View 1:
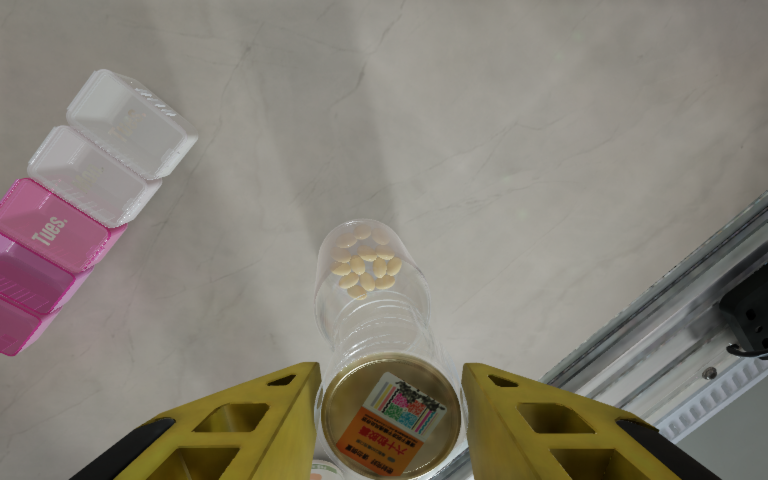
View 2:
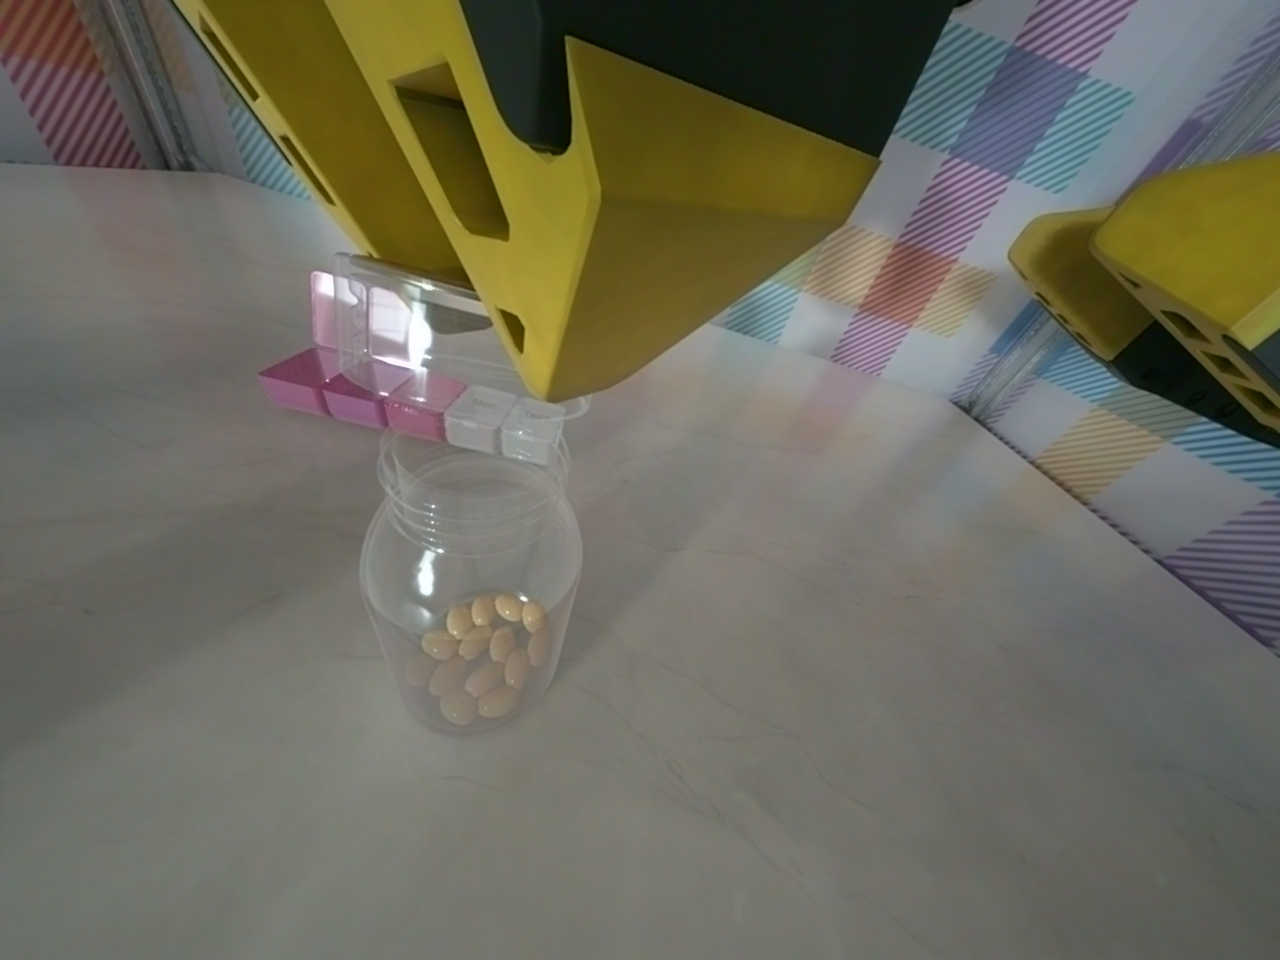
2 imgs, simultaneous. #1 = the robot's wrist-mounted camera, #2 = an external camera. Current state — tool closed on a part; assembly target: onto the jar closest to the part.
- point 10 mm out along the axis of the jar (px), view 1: (391, 379)
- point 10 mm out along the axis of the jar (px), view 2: (481, 395)
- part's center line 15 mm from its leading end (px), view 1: (390, 419)
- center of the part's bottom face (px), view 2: (480, 382)
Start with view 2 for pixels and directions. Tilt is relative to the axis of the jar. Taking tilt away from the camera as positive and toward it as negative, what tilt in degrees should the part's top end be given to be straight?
-14°
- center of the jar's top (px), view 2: (482, 440)
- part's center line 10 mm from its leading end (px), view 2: (485, 323)
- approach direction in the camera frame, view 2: [-0.25, 0.75, 0.61]
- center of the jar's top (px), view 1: (385, 357)
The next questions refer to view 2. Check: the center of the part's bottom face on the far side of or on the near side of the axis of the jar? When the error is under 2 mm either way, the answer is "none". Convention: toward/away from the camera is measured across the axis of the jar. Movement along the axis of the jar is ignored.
none
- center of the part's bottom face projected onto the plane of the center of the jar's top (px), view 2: (480, 439)
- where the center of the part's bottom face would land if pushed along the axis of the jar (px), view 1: (384, 358)
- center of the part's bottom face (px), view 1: (391, 385)
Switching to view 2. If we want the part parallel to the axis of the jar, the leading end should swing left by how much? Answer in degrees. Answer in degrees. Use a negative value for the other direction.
-5
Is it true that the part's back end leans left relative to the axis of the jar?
no
